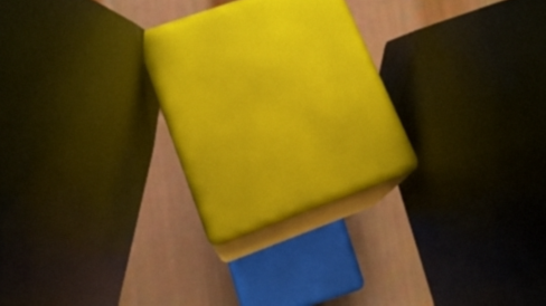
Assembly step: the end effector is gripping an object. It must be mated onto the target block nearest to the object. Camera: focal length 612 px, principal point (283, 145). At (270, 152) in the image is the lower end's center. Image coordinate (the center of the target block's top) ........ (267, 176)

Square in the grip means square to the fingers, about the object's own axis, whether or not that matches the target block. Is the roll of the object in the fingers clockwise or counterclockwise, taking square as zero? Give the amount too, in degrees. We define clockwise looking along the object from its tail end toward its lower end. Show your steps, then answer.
Across its lower end, its midline runs from (192, 181) to (345, 125)
Square in the fingers, that would run from (187, 153) to (351, 152)
So it's rolled about 21° counterclockwise
So: 21° counterclockwise
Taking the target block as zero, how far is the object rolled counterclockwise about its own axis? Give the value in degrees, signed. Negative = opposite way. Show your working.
Across its lower end, its midline runs from (192, 181) to (345, 125)
Matched to the target block, that would run from (190, 176) to (347, 130)
So it's rolled about 4° counterclockwise
So: +4
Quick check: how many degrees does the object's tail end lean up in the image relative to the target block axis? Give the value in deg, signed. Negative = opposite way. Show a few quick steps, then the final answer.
Lower end at (270, 152)
30 mm back along its center line: (275, 99)
If it were straight, that would be at (274, 117)
The difference has a component of 17.6 px up in the image
At about 6.88 px/mm, that's 17.6 / 6.88 = 2.6 mm
Its tail end leans asin(2.6 / 30) = 5° that way, so its lower end points down in the image
So: +5
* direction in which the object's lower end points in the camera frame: [-0.04, 0.26, 0.96]
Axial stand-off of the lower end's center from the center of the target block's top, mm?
Unclear from nearly end-on: roughly 24 to 40 mm. A side view would settle it.
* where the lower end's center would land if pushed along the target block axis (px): (267, 175)
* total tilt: 5°
